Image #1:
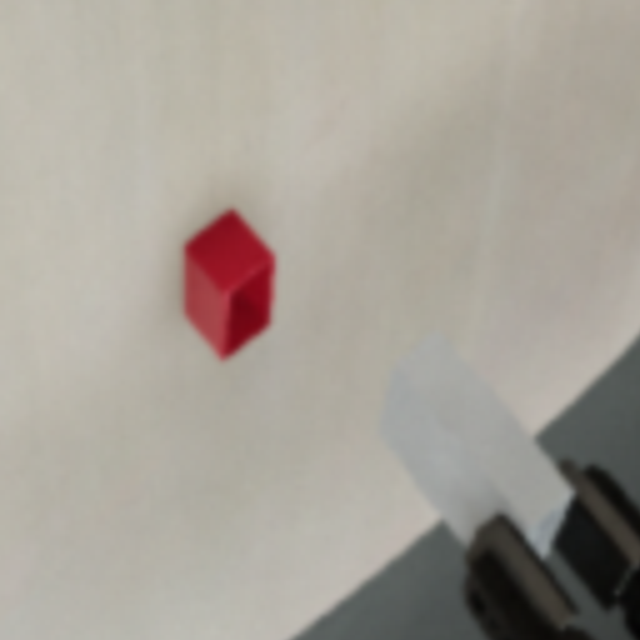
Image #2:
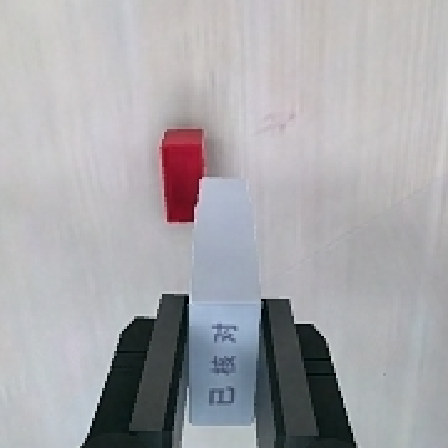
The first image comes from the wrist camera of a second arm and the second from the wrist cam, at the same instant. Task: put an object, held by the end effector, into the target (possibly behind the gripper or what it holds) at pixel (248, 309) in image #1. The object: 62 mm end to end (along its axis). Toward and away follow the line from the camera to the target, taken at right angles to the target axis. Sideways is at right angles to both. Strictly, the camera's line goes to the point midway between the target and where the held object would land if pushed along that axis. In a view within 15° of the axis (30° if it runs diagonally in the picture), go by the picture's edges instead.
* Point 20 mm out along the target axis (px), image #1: (288, 356)
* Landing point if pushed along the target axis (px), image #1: (297, 257)
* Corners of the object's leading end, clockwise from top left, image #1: (393, 364), (438, 328), (419, 399), (375, 433)
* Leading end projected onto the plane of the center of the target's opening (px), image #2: (221, 166)
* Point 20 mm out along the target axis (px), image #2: (180, 205)
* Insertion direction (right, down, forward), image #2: [-0.04, -0.38, 0.92]
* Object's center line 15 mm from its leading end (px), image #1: (438, 420)
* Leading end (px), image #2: (222, 226)
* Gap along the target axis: 53.0 mm
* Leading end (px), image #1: (406, 382)
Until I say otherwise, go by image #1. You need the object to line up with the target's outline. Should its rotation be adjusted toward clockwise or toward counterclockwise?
It should be adjusted toward counterclockwise.
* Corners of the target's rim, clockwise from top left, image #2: (162, 147), (199, 145), (203, 220), (168, 221)
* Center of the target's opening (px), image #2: (183, 184)
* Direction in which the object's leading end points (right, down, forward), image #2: [-0.03, -0.39, 0.92]
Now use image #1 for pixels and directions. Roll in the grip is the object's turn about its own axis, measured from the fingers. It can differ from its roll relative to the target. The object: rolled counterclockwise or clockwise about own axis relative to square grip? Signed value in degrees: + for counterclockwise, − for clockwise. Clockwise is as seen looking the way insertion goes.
1.5
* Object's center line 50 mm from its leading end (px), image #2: (222, 329)
